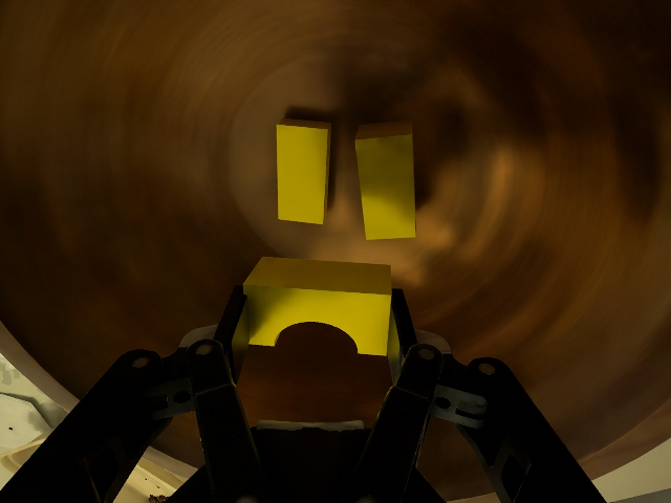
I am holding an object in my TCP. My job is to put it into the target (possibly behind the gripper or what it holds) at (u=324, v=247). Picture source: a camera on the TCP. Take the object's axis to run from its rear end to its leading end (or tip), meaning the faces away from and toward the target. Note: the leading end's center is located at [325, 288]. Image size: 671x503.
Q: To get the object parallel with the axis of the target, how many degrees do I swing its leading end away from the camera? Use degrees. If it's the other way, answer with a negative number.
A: -10

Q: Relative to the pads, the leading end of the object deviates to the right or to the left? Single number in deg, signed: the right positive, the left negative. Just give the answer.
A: 7

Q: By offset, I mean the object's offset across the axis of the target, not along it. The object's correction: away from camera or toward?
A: Toward the camera.

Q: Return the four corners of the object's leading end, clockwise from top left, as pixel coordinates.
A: [262, 256], [390, 264], [386, 319], [265, 309]

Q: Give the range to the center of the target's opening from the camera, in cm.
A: 18.2 cm

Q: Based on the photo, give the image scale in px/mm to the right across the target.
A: 2.2

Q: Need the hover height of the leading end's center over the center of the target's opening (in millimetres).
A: 3.9 mm

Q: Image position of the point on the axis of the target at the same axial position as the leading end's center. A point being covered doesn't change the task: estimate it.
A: [322, 251]

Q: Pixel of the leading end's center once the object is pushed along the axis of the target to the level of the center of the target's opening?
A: [326, 283]
